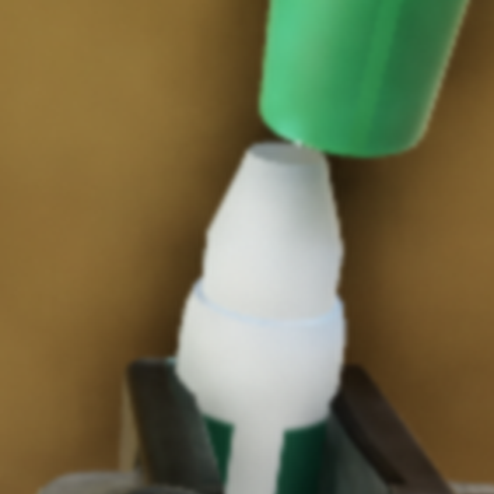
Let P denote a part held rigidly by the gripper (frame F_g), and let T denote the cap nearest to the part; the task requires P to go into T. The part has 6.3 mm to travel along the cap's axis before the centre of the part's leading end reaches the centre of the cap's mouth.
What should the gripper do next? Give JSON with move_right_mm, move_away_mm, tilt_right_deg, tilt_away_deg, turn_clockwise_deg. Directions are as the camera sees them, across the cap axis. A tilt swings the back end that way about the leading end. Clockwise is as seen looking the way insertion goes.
{"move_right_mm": 4.6, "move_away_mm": -3.9, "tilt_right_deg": -3, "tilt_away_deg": 9, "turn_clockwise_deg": 0}
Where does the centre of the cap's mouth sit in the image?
(340, 121)
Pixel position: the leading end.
(286, 153)
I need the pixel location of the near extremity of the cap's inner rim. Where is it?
(335, 151)
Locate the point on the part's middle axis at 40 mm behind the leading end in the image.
(241, 481)
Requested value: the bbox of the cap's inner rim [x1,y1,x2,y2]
[266, 91, 414, 153]
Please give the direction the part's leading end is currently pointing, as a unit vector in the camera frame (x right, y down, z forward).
[0.04, -0.93, -0.38]
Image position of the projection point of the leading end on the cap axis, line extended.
(328, 176)
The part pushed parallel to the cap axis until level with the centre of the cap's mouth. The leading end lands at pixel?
(297, 99)
